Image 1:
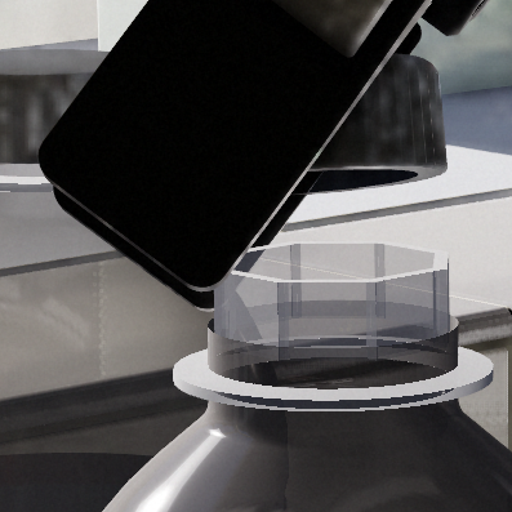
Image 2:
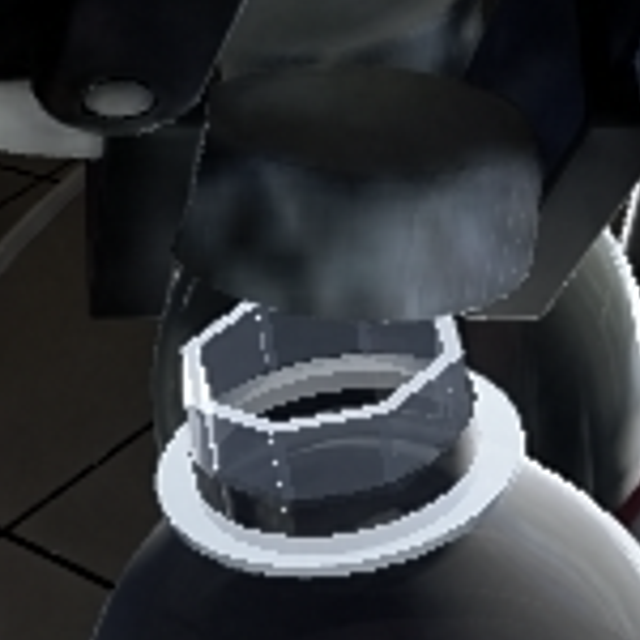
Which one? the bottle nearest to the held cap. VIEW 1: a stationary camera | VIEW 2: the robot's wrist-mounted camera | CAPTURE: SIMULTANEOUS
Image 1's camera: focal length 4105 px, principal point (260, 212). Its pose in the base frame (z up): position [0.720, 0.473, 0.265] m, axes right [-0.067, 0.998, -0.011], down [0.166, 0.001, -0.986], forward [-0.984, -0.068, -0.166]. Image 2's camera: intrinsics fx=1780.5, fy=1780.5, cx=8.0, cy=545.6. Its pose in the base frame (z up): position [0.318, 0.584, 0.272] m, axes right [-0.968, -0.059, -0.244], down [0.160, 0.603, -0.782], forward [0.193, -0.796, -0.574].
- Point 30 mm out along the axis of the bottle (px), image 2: (259, 11)
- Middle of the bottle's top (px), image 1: (332, 260)
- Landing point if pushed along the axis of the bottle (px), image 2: (357, 320)
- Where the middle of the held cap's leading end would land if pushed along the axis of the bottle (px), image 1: (299, 253)
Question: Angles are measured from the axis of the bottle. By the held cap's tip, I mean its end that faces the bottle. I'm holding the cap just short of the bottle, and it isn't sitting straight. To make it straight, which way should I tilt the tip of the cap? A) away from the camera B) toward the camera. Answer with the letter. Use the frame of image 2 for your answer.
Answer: A
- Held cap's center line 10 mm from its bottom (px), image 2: (359, 131)
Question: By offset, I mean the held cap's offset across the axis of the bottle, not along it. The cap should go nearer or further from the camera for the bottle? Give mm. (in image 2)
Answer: Nearer, 4 mm.
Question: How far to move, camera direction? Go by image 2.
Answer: 4 mm toward the camera.
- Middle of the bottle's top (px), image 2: (316, 349)
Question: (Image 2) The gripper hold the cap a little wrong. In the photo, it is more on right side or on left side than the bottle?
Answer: Right side
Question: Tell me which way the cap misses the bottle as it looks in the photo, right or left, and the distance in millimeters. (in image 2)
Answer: Right, 4 millimeters
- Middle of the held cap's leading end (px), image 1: (298, 183)
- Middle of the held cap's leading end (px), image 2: (346, 247)
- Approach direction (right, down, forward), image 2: [0.24, 0.78, 0.57]
